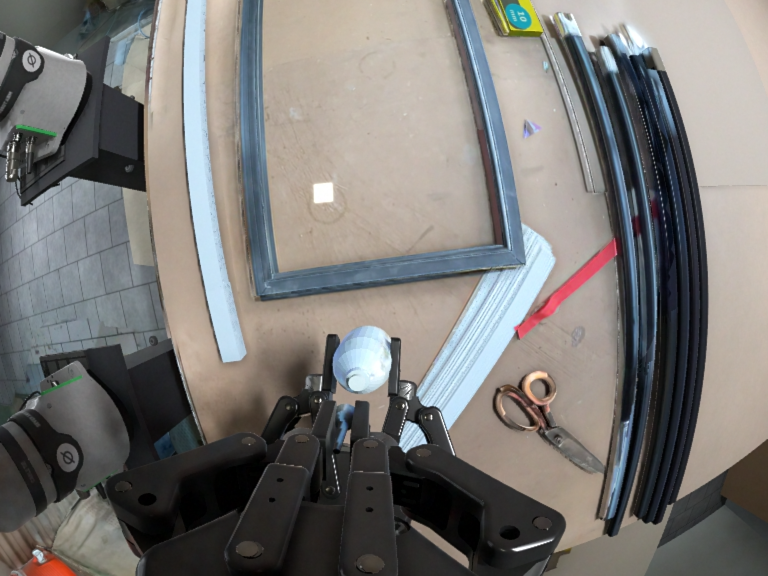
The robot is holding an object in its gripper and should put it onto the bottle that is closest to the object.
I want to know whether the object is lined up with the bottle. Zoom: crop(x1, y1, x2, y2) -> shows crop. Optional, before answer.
crop(300, 340, 410, 450)
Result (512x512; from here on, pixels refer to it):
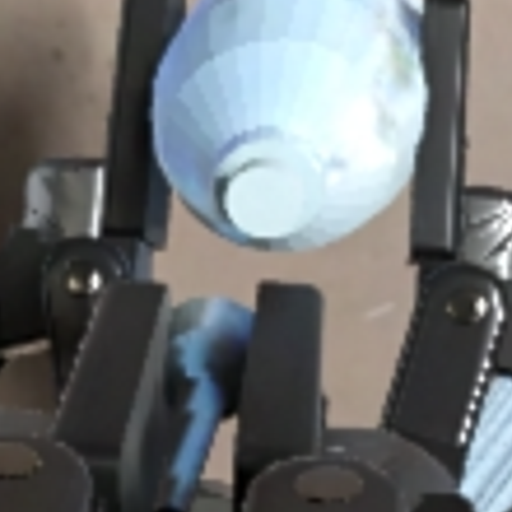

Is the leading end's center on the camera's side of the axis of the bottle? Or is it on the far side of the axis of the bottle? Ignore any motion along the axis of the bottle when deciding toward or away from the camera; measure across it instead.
far side

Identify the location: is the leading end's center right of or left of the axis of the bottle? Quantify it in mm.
left, 0.6 mm

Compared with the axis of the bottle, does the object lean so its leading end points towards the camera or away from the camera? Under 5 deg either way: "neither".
neither

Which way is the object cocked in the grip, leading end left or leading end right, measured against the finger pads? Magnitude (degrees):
right, 3 deg
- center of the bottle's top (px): [263, 202]
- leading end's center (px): [213, 350]
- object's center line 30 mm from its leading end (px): [170, 504]
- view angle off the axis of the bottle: 23 deg
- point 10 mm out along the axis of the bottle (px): [253, 235]
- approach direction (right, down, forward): [0.03, -0.10, 0.99]
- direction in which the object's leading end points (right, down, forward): [0.03, -0.11, 0.99]
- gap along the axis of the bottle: 24.4 mm
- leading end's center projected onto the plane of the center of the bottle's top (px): [241, 259]
